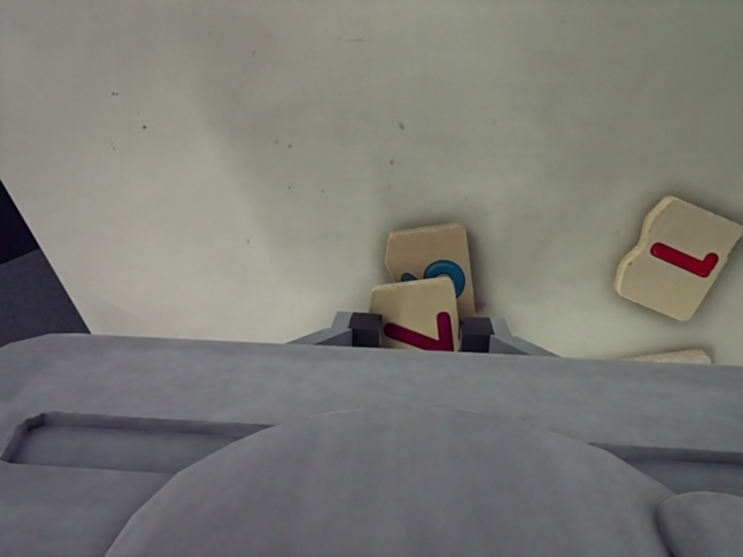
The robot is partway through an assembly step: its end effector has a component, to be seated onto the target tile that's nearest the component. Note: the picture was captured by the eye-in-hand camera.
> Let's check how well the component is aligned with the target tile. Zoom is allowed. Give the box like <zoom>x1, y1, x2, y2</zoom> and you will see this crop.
<zoom>250, 200, 510, 460</zoom>
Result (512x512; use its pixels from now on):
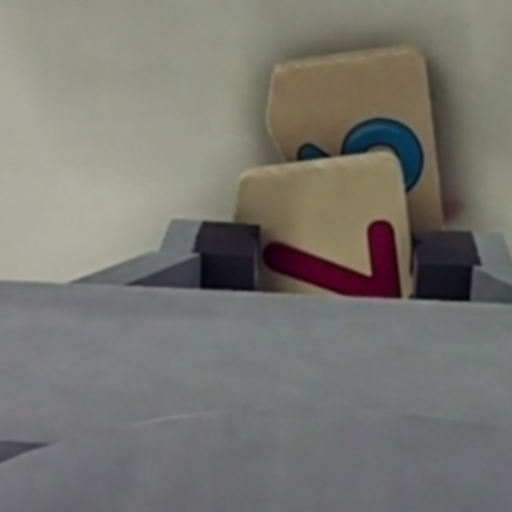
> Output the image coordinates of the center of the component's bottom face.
(326, 264)
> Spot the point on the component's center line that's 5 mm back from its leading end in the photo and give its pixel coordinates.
(325, 273)
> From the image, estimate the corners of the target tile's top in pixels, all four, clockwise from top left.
(258, 70), (424, 48), (447, 245), (288, 263)
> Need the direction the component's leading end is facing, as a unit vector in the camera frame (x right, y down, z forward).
[0.08, -0.20, 0.98]
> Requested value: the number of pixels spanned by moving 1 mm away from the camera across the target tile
5.5
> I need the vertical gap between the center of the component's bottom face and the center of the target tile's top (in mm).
14.9
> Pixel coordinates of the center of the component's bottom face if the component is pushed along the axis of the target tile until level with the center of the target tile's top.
(328, 230)
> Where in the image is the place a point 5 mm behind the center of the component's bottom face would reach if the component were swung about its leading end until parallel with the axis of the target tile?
(325, 276)
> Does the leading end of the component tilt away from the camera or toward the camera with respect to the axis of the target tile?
away
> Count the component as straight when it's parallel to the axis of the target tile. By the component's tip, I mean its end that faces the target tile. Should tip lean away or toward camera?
toward
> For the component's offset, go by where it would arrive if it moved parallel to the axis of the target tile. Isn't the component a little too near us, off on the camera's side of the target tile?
No
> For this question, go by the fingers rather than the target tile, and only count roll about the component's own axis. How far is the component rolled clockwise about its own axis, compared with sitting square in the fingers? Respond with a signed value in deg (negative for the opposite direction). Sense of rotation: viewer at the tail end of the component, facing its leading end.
-10
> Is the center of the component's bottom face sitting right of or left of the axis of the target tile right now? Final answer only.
left
